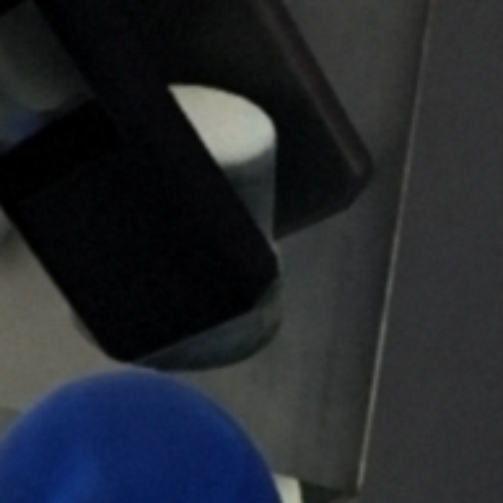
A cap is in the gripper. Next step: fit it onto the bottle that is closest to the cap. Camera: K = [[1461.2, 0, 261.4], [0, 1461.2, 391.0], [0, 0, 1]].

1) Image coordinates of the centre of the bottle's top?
[137, 411]
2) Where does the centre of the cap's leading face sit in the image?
[175, 310]
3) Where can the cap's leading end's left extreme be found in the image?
[68, 304]
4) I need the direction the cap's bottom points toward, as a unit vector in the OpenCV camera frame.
[-0.09, 0.79, 0.60]
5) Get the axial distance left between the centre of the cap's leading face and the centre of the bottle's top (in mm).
14.8
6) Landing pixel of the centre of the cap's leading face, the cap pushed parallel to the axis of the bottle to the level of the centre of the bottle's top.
[170, 409]
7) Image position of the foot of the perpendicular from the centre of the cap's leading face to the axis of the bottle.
[141, 311]
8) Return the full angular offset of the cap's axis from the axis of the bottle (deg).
1
